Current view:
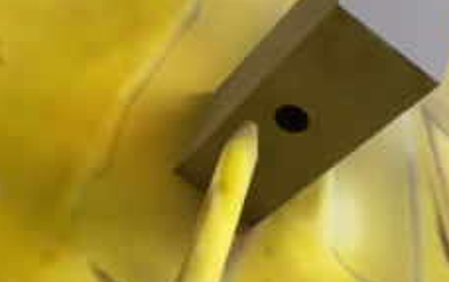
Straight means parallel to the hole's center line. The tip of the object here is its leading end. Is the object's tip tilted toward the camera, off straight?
No.
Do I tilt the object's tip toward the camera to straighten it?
Yes.
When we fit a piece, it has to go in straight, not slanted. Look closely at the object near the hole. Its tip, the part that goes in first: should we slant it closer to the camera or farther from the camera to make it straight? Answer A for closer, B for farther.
A
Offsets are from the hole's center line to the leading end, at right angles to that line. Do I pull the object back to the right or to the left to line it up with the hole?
right
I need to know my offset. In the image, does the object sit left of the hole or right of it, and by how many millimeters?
Left of it, 8.6 mm
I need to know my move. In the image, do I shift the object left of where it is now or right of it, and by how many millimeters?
Right of it, 8.6 mm
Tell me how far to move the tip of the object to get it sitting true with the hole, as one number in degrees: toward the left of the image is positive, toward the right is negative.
-4°
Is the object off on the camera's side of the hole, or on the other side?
the camera's side
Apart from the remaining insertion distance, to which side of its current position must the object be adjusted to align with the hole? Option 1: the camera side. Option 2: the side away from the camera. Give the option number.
2
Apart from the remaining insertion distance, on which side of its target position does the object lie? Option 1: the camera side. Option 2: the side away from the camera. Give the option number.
1
